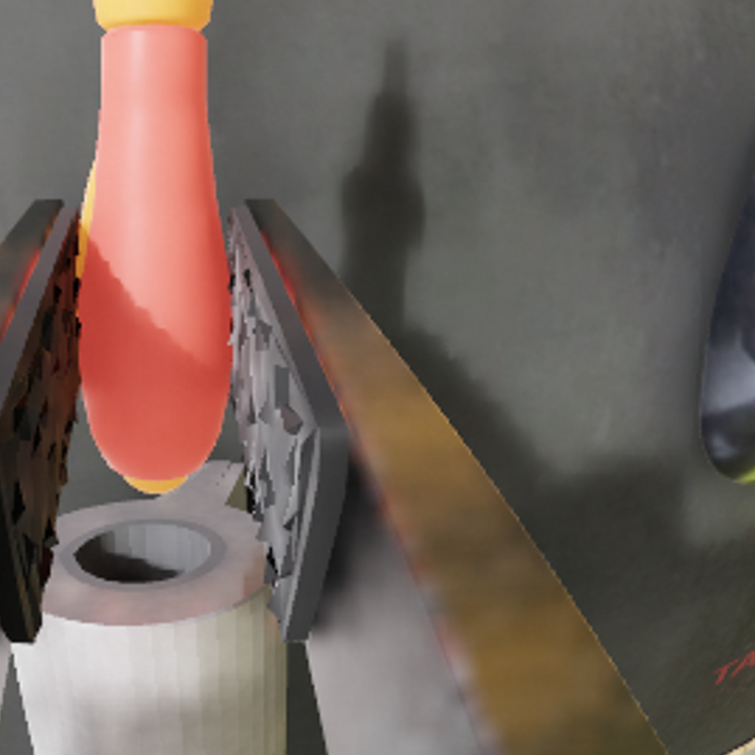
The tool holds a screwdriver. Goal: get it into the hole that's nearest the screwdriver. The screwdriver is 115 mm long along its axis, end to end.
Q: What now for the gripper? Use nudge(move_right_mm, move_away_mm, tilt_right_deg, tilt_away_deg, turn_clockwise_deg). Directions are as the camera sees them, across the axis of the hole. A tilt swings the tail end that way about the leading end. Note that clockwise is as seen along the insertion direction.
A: nudge(-3.2, 16.5, -3, 10, 0)
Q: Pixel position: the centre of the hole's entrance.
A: (141, 551)
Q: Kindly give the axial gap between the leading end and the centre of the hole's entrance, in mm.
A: 19
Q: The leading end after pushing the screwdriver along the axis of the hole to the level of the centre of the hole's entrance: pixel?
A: (164, 595)
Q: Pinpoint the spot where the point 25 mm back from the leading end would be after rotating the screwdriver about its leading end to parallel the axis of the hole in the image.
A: (143, 316)
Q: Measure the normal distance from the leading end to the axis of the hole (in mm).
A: 17
